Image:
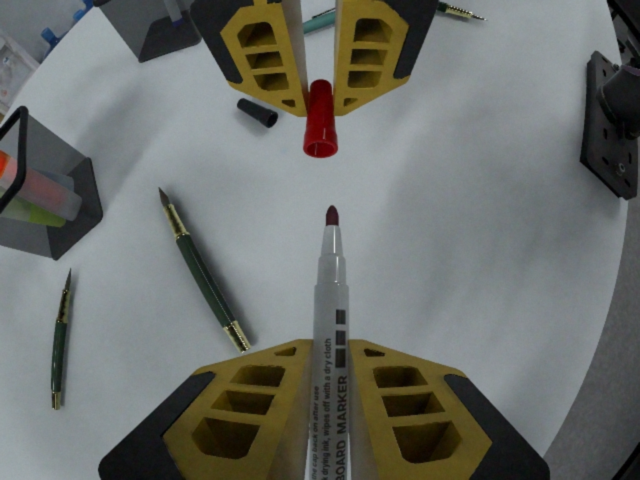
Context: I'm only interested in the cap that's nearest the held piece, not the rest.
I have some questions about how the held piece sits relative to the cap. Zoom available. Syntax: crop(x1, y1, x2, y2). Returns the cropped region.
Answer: crop(240, 130, 440, 330)
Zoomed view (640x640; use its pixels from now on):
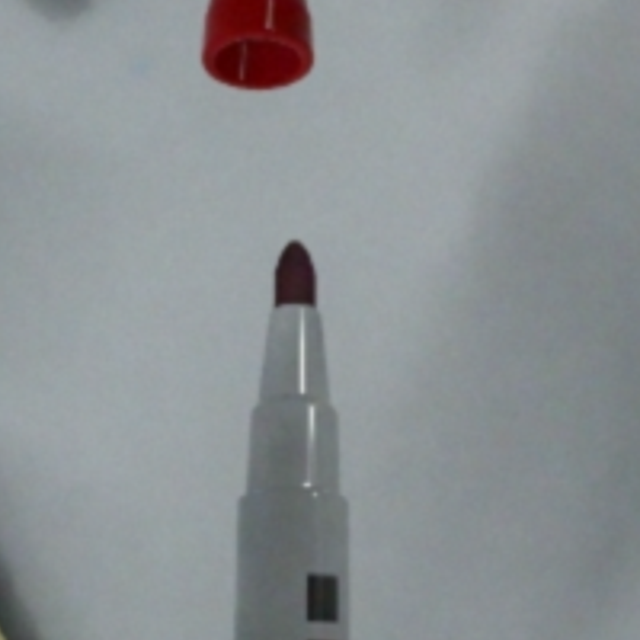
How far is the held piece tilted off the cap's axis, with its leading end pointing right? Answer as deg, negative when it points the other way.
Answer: 0
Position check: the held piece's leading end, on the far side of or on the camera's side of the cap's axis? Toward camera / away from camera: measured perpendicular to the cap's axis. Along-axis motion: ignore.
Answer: Camera's side
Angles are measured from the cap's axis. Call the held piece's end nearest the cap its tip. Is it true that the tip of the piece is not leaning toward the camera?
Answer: Yes
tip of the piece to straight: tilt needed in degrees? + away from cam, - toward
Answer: -6°
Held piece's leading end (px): [295, 242]
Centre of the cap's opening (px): [257, 63]
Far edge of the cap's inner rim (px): [258, 84]
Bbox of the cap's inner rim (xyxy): [215, 40, 300, 84]
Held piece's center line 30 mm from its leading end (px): [293, 509]
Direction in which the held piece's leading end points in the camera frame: [0.02, -0.94, 0.35]
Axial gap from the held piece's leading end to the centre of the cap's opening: 25 mm
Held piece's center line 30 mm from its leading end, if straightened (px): [294, 513]
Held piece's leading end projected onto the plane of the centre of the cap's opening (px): [294, 54]
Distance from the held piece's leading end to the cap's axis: 5 mm
